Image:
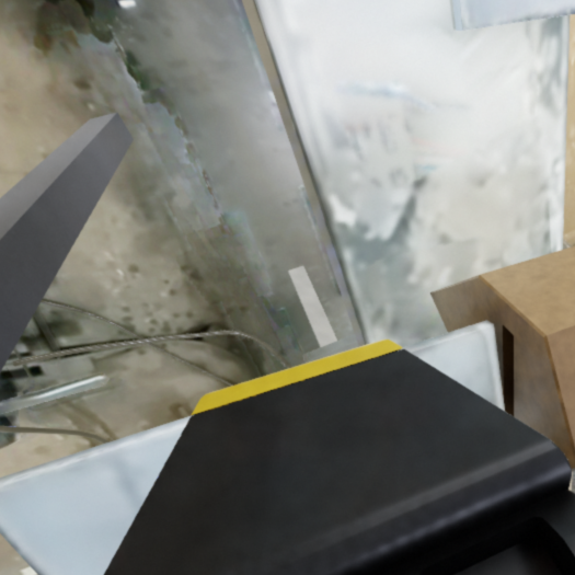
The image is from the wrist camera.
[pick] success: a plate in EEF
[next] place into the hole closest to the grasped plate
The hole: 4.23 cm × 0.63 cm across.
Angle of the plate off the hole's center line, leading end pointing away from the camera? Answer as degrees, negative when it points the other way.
0
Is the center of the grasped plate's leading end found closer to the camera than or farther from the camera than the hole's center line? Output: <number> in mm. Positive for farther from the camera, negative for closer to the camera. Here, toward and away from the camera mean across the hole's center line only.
2.5
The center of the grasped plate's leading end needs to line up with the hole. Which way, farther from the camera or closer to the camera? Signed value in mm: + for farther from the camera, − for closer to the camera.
-2.5
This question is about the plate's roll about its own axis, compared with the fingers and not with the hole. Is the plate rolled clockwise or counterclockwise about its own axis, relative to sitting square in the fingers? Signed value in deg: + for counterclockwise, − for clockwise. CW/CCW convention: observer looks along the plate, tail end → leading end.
17
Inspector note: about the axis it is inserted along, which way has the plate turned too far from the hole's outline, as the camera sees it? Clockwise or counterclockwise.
counterclockwise
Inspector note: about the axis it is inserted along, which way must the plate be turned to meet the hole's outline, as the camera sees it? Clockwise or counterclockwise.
clockwise
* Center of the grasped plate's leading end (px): [499, 381]
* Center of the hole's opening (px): [508, 386]
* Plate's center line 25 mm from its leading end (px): [424, 410]
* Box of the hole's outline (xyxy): [502, 324, 513, 439]
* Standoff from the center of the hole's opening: 1.3 mm
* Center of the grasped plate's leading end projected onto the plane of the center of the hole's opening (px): [503, 380]
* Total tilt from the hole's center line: 0 degrees
